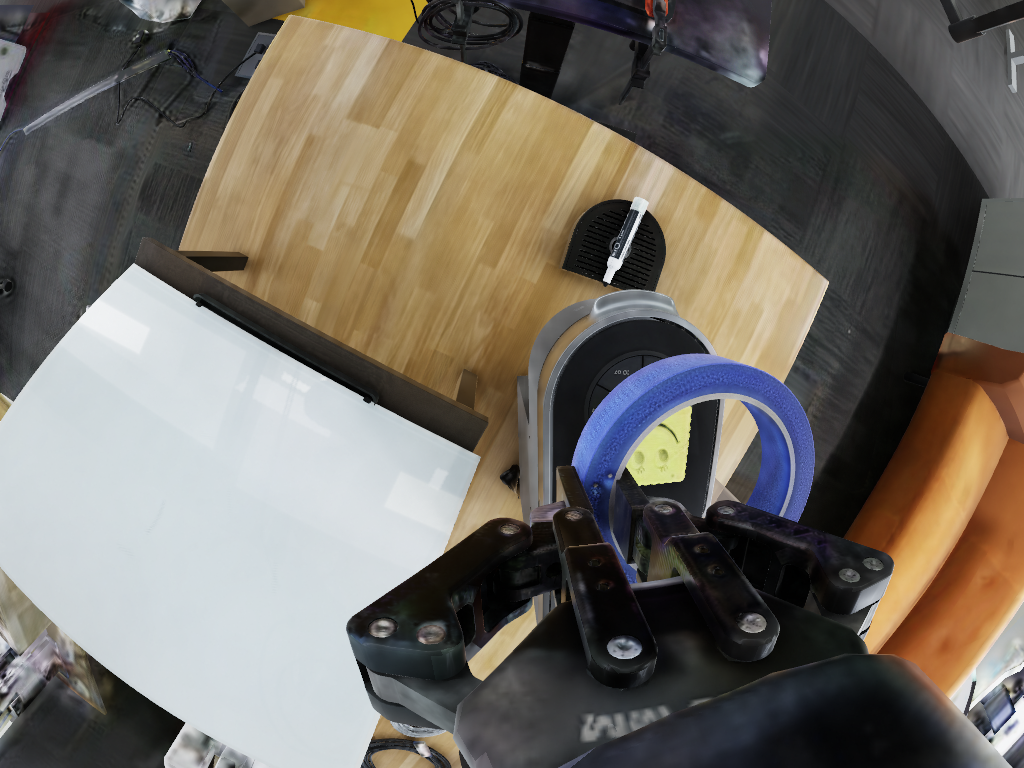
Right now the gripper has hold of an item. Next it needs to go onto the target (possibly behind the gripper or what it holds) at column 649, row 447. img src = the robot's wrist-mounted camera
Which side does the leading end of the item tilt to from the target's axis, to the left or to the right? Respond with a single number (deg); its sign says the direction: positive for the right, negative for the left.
+1
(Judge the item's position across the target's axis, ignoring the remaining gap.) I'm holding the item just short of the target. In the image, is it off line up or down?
up
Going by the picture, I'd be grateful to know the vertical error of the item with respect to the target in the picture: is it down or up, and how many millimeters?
Up, 16 mm
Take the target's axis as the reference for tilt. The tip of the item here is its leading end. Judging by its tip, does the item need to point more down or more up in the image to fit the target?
up
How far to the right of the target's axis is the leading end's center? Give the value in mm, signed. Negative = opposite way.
-8
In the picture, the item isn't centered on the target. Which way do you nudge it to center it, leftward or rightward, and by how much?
Rightward, 8 mm
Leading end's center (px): (686, 473)
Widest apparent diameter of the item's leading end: 236 px
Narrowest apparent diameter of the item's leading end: 195 px
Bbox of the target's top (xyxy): [605, 404, 693, 489]
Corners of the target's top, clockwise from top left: (609, 408), (693, 404), (685, 482), (605, 489)
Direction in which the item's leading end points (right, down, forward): [-0.02, -0.20, 0.98]
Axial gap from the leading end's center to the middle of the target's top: 69 mm
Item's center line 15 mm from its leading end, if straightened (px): (701, 489)
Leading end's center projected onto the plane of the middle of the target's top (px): (638, 421)
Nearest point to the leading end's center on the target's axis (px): (698, 504)
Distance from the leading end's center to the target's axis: 18 mm
